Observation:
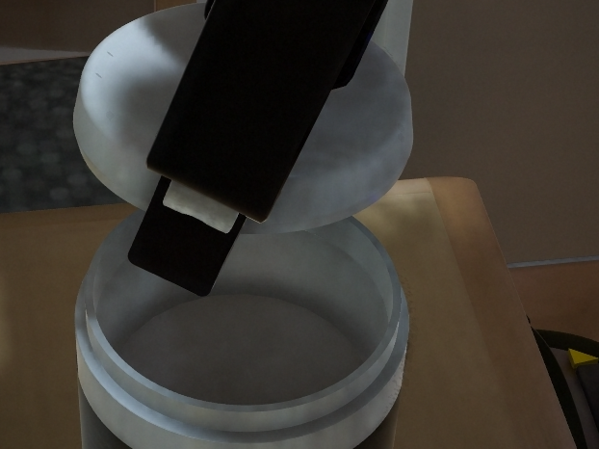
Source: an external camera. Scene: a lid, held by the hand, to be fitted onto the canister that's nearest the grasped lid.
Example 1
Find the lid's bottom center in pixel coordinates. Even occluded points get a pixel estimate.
x=243, y=131
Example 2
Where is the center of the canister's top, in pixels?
x=243, y=287
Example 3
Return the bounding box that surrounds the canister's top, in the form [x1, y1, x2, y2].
[86, 183, 400, 410]
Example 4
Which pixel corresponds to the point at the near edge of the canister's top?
x=240, y=410
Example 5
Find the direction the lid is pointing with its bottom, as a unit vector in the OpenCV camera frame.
[-0.08, 0.79, 0.61]
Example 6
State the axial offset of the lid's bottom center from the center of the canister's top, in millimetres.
21.2
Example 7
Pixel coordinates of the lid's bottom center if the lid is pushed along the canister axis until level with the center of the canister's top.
x=242, y=194
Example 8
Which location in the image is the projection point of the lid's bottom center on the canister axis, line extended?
x=245, y=224
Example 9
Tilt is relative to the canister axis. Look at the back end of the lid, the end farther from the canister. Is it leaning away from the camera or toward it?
Away
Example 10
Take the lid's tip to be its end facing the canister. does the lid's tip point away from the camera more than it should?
no
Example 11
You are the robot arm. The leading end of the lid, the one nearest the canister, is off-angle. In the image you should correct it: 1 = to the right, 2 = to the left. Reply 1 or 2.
1
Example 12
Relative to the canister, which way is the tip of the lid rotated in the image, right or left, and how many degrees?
Left, 2 degrees
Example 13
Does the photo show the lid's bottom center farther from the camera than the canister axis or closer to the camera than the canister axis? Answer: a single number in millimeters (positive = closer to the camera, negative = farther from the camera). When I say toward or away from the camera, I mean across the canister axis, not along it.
-34.3
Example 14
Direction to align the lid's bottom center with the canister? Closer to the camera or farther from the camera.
closer
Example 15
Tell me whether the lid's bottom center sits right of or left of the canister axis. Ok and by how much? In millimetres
1.0 mm left
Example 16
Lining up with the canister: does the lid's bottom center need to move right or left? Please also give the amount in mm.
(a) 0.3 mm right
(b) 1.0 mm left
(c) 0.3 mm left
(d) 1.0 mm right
d
